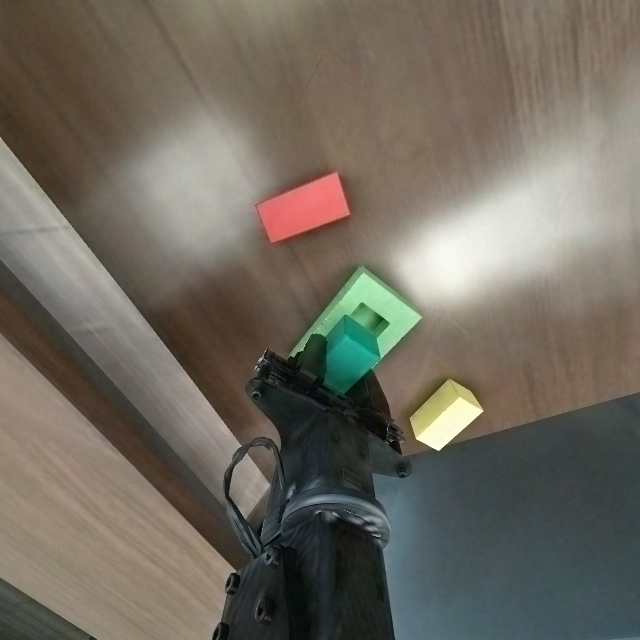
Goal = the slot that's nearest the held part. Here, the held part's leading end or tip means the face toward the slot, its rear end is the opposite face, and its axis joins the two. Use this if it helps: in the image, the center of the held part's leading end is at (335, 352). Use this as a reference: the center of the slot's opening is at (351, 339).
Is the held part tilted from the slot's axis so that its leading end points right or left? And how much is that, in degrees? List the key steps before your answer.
Leading end at (335, 352)
20 mm back along its center line: (334, 368)
If it were straight, that would be at (335, 366)
The difference has a component of 0.3 px left
At about 1.46 px/mm, that's 0.3 / 1.46 = 0.2 mm
Its rear end leans asin(0.2 / 20) = 1° that way, so its leading end points right
=> right, 1°
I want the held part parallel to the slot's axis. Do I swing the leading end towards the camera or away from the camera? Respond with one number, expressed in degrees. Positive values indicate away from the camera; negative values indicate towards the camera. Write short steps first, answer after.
Leading end at (335, 352)
20 mm back along its center line: (334, 368)
If it were straight, that would be at (335, 366)
The difference has a component of 1.9 px away from the camera
At about 1.24 px/mm, that's 1.9 / 1.24 = 1.5 mm
Its rear end leans asin(1.5 / 20) = 4° that way, so its leading end points towards the camera
=> +4
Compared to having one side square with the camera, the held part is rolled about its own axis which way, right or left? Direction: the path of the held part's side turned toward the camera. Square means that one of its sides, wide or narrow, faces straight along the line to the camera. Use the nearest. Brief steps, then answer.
Across its leading end, its midline runs from (319, 342) to (350, 361)
Square to the camera, that would run from (316, 351) to (354, 353)
So it's rolled about 35° right
=> right
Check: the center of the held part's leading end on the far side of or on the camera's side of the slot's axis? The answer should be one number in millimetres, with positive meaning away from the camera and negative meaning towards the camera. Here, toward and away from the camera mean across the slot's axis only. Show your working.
Leading end at (335, 352), slot at (351, 339)
Gap along the axis ≈ 22.7 mm
Pushed straight in, it lands at (336, 338)
Its miss has a component of 1.9 px towards the camera
Scale that way ≈ 1.07 px/mm
Offset = 1.9 / 1.07 = 1.8 mm
=> -1.8
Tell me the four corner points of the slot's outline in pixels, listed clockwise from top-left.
(361, 301), (391, 323), (343, 373), (315, 355)
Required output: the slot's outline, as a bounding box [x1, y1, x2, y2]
[315, 301, 391, 373]
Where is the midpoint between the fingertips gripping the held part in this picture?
(335, 359)
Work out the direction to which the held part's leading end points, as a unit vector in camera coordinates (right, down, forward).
[0.07, -0.46, 0.88]
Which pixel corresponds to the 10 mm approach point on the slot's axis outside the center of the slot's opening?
(352, 345)
